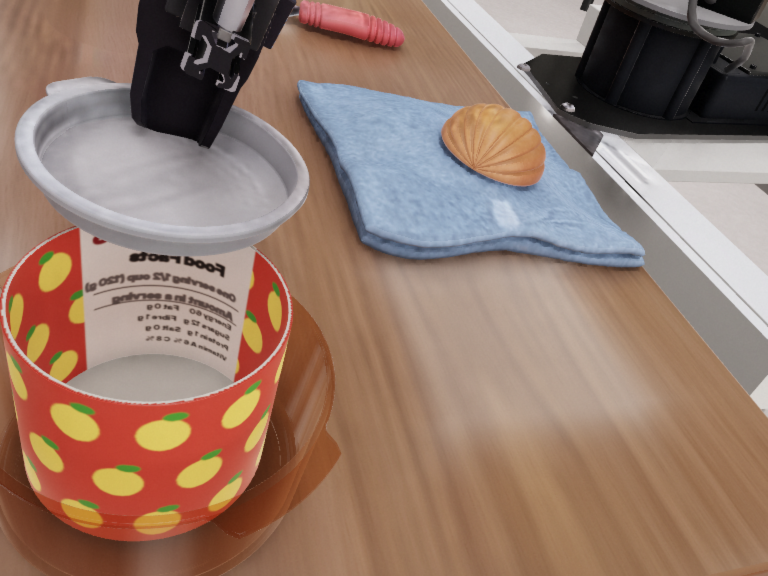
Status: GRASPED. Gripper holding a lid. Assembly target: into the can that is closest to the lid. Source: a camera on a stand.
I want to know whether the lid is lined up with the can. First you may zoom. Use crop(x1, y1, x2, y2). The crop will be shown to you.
crop(0, 50, 450, 500)
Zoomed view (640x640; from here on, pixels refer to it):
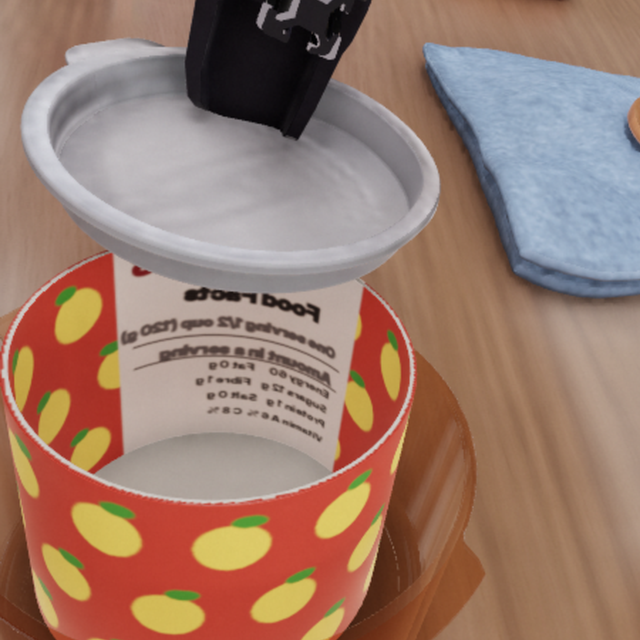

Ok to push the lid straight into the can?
No. Swing the lid's top 3 degrees left, pivoting on its lower end. Shift the lid 1.9 mm left and 30.0 mm towards the camera. Then guide it straight in.
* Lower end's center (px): (244, 187)
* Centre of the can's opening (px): (223, 349)
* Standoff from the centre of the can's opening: 10.9 mm
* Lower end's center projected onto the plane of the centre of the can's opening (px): (241, 238)
